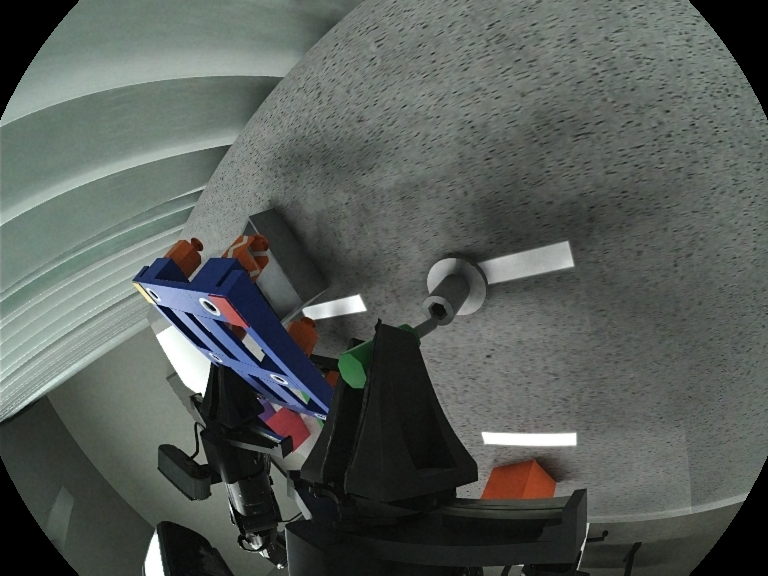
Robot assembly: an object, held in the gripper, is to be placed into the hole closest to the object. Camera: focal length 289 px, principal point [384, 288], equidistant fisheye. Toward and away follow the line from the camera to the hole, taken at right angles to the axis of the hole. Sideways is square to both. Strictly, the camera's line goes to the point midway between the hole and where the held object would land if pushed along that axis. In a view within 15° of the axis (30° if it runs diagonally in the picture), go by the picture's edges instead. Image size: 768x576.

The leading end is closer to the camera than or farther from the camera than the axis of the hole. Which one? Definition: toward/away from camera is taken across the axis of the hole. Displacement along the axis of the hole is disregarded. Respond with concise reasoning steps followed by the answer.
Leading end at [437, 320], hole at [437, 311]
Gap along the axis ≈ 9.6 mm
Pushed straight in, it lands at [443, 312]
Its miss has a component of 2.2 px closer to the camera
Scale that way ≈ 1.26 px/mm
Offset = 2.2 / 1.26 = 1.7 mm
Answer: Closer
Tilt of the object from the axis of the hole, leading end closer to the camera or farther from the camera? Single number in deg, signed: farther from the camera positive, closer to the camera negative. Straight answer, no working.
+7
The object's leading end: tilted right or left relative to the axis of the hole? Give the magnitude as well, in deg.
Right, 12°
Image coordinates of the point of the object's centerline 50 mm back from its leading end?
[384, 352]
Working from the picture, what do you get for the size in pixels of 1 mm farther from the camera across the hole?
1.2
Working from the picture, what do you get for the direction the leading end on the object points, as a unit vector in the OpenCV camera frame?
[0.63, -0.21, 0.75]
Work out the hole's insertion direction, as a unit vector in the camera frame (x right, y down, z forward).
[0.53, -0.43, 0.73]
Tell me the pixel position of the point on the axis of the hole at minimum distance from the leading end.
[431, 319]
